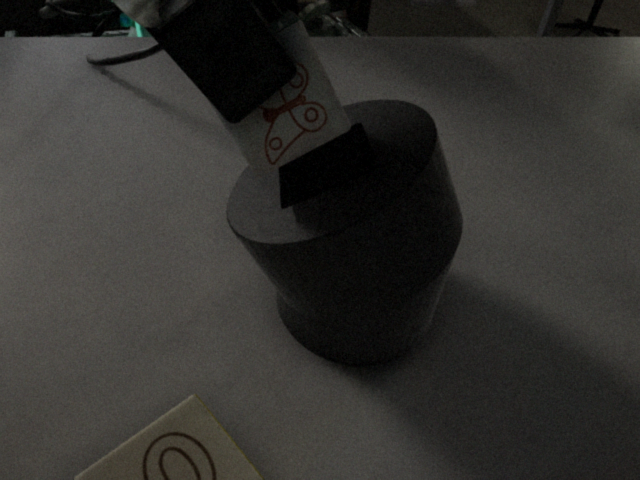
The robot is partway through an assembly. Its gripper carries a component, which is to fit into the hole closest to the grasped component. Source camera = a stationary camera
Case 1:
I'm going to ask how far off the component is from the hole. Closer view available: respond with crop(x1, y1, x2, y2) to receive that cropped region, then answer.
crop(200, 60, 390, 250)
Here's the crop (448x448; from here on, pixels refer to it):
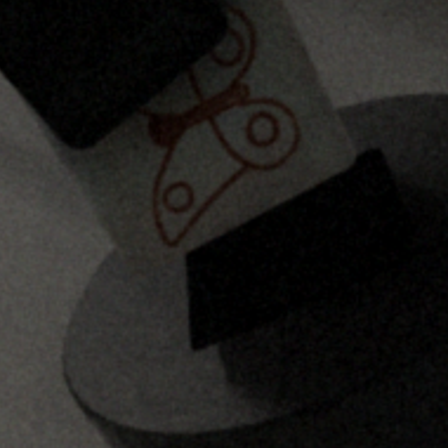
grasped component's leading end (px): (233, 183)
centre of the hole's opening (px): (291, 242)
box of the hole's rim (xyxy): [184, 143, 423, 355]
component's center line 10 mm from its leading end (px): (196, 114)
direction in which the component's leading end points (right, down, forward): [0.44, 0.73, 0.52]
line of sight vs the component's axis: 71°
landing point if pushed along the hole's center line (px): (270, 252)
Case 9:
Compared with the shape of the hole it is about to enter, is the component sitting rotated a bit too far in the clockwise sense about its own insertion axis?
No
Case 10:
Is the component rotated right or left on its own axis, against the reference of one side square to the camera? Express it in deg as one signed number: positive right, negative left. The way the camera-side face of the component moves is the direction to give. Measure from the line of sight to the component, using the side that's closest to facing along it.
-4
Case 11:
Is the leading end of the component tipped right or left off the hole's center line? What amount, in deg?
right, 1°
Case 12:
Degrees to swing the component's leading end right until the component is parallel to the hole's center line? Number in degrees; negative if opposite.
-1
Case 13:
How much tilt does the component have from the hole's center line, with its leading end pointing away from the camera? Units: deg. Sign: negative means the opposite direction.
-6
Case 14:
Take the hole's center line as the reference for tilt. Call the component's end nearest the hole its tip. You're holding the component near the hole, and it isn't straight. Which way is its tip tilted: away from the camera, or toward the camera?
toward
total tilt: 6°
